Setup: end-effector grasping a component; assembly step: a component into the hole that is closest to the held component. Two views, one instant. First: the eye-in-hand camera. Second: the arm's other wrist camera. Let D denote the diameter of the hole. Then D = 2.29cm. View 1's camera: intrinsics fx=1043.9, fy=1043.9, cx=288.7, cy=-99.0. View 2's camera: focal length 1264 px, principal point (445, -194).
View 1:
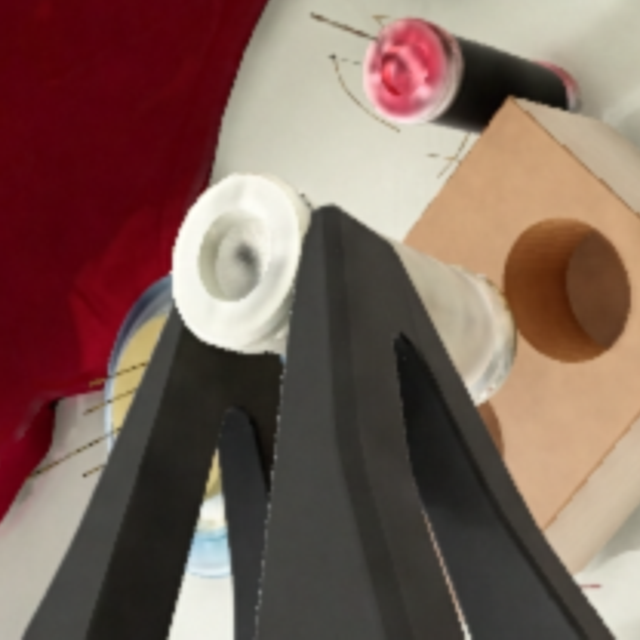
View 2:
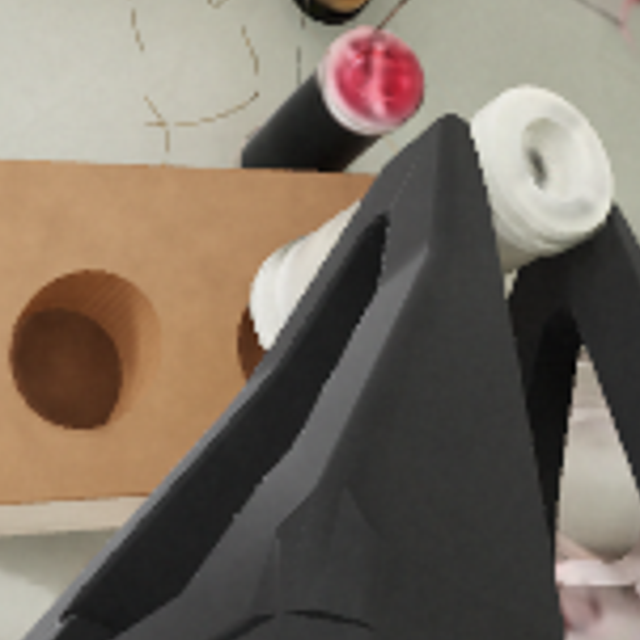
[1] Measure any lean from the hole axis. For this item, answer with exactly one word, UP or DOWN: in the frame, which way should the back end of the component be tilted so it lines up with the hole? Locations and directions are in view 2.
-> DOWN
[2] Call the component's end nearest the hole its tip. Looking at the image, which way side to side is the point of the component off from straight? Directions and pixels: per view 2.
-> Left
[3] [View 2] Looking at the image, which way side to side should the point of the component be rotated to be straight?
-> Right
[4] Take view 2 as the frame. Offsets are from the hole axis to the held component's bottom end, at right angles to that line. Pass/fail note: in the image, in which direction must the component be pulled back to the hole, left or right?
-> Right
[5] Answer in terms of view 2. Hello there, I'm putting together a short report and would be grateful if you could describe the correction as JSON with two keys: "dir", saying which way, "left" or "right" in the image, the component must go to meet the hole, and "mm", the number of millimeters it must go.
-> {"dir": "right", "mm": 9}
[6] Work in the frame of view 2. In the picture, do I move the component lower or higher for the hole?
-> Move it higher in the picture.
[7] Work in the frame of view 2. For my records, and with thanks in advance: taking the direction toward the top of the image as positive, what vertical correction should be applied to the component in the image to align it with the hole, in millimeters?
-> +2 mm
